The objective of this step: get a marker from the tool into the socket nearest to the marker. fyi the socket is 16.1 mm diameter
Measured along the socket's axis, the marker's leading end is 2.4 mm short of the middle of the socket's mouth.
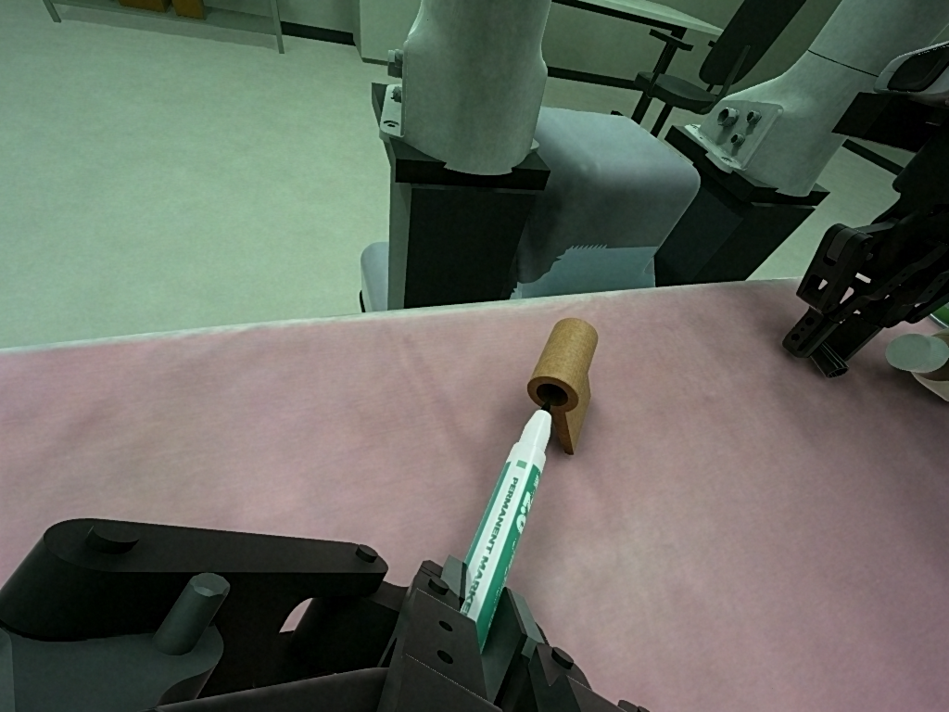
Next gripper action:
Move the marker 3 mm nearer to the camera. Then slide it straight in.
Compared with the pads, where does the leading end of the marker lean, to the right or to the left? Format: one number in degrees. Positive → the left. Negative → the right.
-0.1
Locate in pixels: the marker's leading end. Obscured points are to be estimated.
(548, 401)
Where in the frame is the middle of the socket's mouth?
(551, 395)
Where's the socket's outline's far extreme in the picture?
(548, 404)
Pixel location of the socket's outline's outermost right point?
(567, 401)
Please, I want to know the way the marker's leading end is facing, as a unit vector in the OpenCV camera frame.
[0.41, -0.65, 0.65]
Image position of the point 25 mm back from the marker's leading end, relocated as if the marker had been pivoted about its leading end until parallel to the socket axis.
(532, 441)
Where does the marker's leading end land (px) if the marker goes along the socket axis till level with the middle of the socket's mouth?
(549, 398)
